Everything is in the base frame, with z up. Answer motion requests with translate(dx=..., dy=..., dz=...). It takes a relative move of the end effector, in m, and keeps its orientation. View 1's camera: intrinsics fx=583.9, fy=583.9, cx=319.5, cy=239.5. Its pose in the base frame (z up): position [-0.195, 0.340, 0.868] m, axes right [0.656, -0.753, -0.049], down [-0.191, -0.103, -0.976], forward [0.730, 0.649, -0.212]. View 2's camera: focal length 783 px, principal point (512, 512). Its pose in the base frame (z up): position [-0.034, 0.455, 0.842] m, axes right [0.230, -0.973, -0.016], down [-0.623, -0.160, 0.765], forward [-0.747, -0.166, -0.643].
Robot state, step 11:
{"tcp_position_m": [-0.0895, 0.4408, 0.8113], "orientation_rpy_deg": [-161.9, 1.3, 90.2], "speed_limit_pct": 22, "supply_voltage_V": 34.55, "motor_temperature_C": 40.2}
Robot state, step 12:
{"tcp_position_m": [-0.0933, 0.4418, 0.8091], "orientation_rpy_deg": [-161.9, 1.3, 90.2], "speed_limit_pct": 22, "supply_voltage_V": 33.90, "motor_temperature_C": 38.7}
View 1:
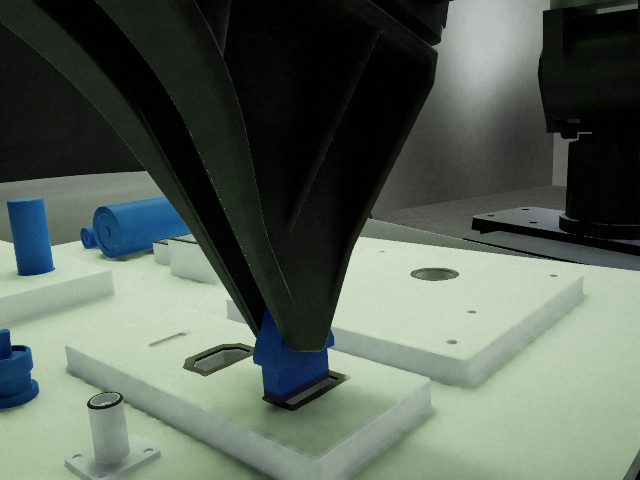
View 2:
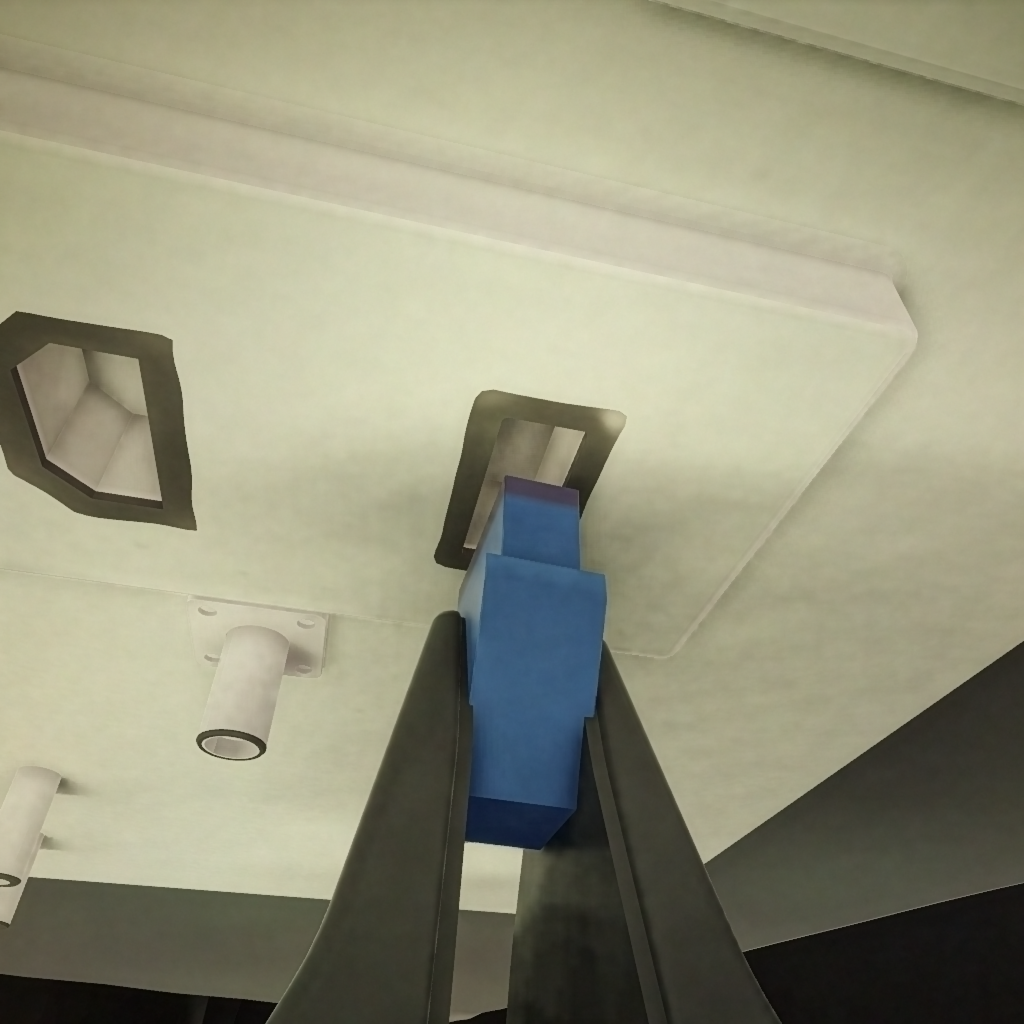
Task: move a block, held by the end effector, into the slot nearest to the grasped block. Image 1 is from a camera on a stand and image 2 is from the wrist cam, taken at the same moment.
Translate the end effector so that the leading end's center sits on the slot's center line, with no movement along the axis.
translate(dx=0.0041, dy=0.0005, dz=0.0000)

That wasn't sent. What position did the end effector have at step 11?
[-0.0895, 0.4408, 0.8113]

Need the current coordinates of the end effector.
[-0.0933, 0.4418, 0.8091]
